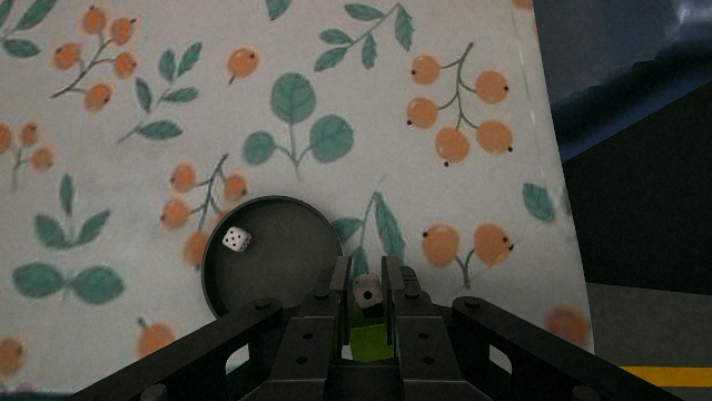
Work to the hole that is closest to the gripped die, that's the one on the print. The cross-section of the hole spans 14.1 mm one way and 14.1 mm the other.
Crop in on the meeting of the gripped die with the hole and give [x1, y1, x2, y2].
[310, 230, 430, 350]
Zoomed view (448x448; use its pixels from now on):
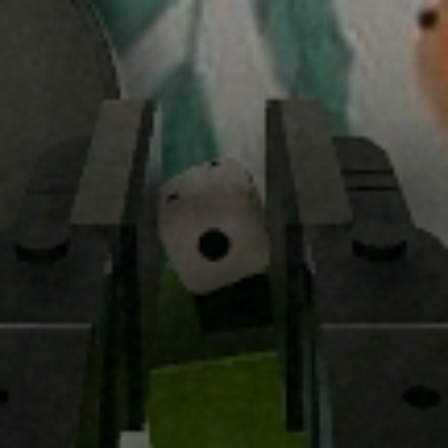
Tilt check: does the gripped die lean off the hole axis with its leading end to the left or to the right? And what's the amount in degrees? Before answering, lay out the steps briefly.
Leading end at [234, 266]
10 mm back along its center line: [201, 195]
If it were straight, that would be at [221, 189]
The difference has a component of 21.0 px to the left
At about 8.18 px/mm, that's 21.0 / 8.18 = 2.6 mm
Its tail end leans asin(2.6 / 10) = 15° that way, so its leading end points to the right
So: 15° right
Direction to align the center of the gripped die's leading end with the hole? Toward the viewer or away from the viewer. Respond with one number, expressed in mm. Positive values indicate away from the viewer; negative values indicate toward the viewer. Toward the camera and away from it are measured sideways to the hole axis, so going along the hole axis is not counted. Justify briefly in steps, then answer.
Leading end at [234, 266], hole at [249, 300]
Gap along the axis ≈ 3.8 mm
Pushed straight in, it lands at [239, 295]
Its miss has a component of 6.3 px away from the viewer
Scale that way ≈ 3.71 px/mm
Offset = 6.3 / 3.71 = 1.7 mm
So: -1.7
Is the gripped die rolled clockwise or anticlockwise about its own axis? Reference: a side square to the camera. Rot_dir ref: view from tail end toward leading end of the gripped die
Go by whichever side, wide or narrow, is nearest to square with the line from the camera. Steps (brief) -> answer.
Across its leading end, its midline runs from [192, 283] to [277, 248]
Square to the camera, that would run from [192, 287] to [276, 245]
So it's rolled about 11° clockwise
So: Clockwise
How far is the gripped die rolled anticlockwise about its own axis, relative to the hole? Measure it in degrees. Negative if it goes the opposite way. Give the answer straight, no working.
-1
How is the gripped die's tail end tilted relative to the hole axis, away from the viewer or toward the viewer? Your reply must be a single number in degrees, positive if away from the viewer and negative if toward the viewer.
0
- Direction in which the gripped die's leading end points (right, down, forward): [0.41, 0.90, 0.13]
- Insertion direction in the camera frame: [0.17, 0.98, 0.13]
